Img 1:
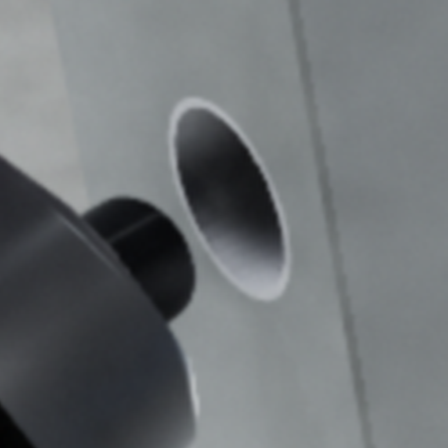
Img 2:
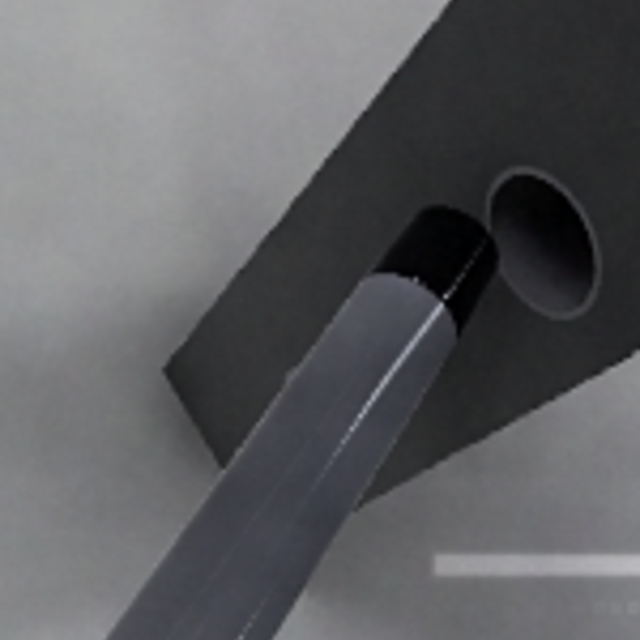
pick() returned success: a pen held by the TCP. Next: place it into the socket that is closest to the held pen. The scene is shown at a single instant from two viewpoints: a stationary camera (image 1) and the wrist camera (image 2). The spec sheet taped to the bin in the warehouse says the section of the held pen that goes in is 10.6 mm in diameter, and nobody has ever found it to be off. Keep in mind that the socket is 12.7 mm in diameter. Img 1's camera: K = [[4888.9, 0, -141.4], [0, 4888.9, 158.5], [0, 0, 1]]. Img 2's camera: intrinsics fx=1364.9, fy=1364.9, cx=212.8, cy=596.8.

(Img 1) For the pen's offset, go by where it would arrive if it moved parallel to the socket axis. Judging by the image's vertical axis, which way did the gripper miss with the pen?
Down

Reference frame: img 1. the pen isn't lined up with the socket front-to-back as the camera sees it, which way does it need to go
forward, toward the camera

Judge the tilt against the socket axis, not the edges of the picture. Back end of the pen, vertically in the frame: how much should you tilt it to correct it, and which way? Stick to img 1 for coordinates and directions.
8°, up

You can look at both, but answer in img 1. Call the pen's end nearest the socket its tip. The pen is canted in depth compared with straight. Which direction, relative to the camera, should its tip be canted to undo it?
Toward the camera

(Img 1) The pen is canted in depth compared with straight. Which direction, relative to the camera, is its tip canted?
Away from the camera
